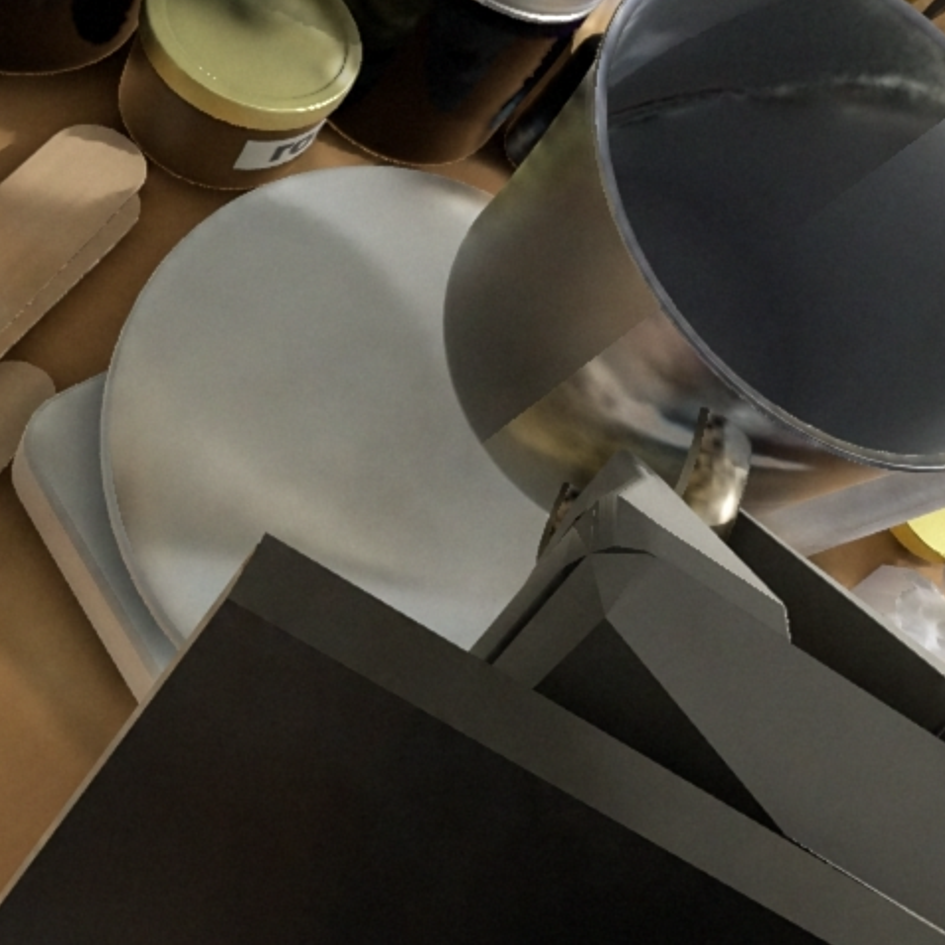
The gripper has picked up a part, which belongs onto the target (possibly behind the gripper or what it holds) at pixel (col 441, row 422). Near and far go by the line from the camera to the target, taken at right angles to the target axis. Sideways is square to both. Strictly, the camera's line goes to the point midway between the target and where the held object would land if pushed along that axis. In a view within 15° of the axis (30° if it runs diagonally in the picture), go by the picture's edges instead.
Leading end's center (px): (626, 349)

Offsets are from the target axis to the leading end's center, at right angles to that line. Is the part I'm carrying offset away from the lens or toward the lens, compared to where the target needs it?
It's offset away from the lens.

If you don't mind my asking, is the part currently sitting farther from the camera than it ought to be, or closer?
farther

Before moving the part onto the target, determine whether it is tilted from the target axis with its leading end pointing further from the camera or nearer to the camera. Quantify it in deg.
Further, 7°

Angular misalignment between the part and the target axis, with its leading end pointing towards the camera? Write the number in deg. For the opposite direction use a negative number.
-7
